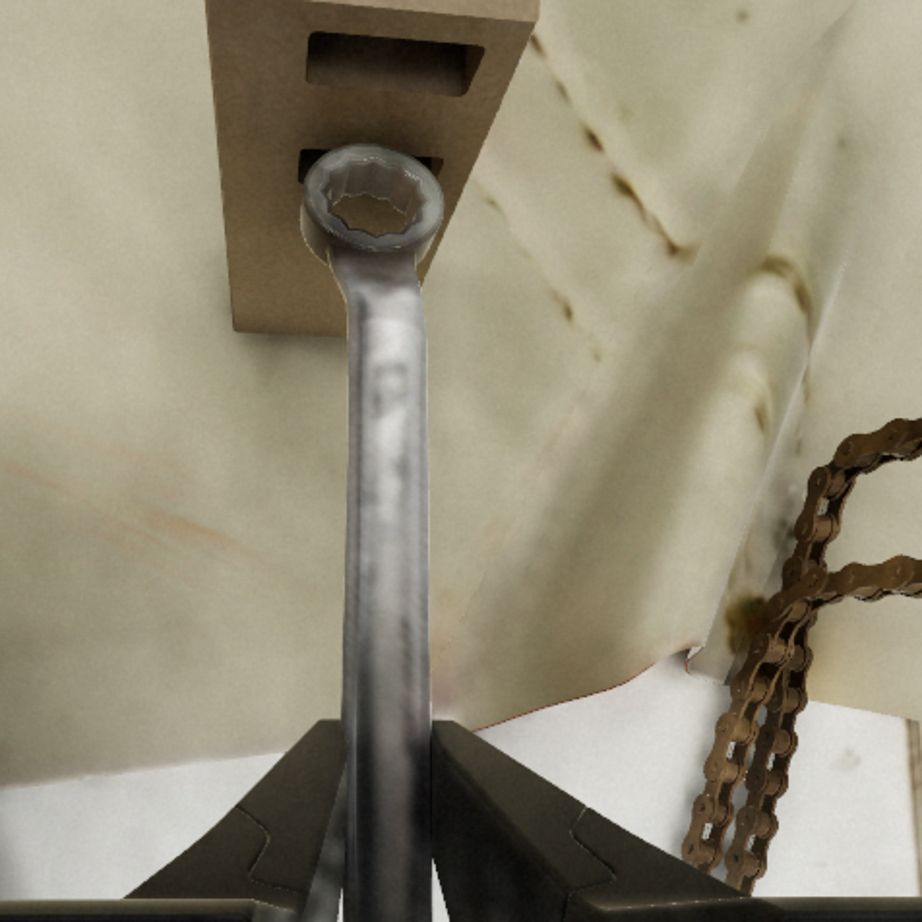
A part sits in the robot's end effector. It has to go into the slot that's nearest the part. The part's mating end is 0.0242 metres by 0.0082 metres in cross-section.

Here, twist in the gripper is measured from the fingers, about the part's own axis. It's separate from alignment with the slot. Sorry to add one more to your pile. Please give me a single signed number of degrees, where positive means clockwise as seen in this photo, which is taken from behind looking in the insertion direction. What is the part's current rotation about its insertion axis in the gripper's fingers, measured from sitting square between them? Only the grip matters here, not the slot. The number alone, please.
6

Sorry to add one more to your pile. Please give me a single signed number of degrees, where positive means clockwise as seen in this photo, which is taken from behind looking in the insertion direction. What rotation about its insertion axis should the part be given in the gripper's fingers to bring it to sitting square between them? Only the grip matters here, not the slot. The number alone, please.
-6

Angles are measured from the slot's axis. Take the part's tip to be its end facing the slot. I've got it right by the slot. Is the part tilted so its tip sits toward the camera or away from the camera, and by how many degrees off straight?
Tip away from the camera, 8°

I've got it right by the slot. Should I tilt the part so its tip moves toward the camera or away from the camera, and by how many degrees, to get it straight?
Tip toward the camera, 8°

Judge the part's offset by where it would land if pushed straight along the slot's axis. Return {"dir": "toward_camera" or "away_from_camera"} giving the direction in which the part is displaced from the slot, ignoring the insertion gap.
{"dir": "toward_camera"}

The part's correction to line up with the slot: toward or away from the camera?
Away
